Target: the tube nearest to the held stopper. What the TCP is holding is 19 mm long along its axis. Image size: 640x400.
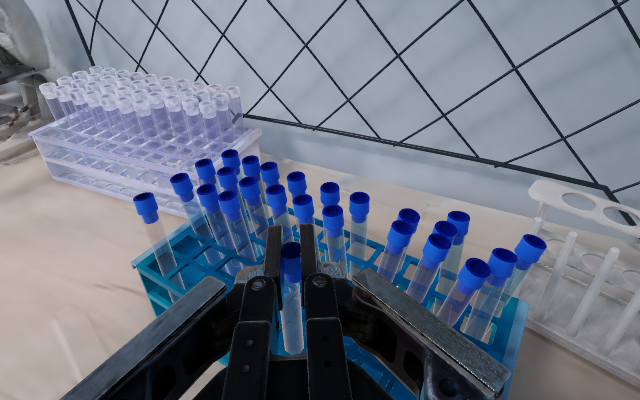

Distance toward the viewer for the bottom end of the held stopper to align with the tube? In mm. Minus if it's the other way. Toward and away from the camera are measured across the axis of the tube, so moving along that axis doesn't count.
1.6
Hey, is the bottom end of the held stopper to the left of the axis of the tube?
no
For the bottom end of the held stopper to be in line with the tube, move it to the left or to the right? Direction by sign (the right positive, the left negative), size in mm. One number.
-3.4
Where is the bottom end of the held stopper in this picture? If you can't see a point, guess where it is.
(294, 277)
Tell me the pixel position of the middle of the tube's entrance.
(288, 286)
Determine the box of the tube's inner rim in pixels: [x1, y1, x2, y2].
[279, 278, 297, 293]
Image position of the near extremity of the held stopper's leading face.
(294, 284)
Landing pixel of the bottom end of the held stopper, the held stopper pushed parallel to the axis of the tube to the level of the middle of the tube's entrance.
(294, 283)
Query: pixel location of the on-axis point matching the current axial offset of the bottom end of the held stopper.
(287, 280)
